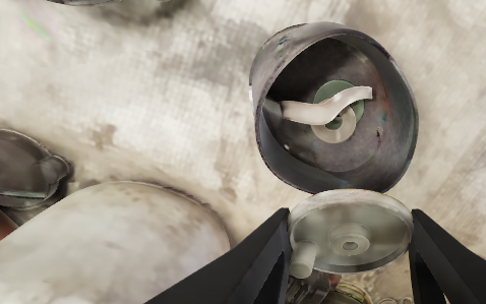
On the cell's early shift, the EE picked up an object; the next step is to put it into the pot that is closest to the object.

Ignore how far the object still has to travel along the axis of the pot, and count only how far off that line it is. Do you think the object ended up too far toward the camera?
No
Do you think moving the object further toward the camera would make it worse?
No
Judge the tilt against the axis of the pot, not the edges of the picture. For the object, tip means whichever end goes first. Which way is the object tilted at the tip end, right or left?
Right
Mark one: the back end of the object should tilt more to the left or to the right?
right
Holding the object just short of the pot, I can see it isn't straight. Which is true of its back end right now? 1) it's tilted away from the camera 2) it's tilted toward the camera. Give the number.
1
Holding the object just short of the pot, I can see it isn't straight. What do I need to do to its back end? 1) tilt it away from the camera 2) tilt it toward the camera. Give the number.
2
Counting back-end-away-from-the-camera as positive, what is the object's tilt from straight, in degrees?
18 degrees
